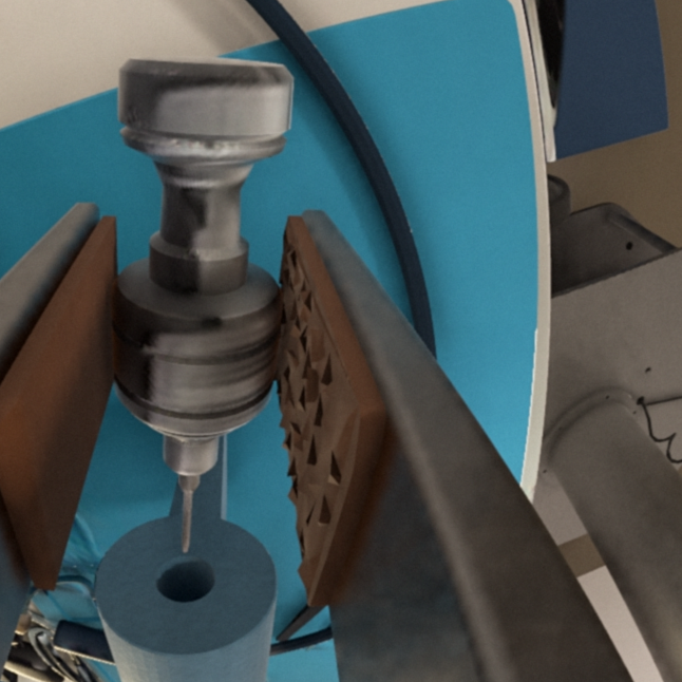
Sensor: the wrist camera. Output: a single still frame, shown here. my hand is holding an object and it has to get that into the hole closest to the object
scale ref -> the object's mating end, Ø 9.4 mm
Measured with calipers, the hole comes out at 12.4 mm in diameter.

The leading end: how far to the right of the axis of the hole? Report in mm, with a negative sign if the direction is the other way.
0.4
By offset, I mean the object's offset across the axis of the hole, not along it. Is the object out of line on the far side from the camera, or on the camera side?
On the far side from the camera, 3.4 mm.
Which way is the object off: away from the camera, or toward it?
away
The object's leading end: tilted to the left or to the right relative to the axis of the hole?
Left
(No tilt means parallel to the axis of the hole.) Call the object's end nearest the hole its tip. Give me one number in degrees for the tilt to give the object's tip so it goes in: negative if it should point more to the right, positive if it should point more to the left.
-5°
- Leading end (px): (184, 551)
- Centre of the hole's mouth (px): (185, 578)
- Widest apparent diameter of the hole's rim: 60 px
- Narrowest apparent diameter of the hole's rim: 46 px
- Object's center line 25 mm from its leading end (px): (189, 466)
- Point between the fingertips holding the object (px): (197, 289)
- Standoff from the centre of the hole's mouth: 5.1 mm
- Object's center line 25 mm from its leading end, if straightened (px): (177, 466)
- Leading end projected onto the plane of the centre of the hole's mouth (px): (186, 565)
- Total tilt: 5 degrees
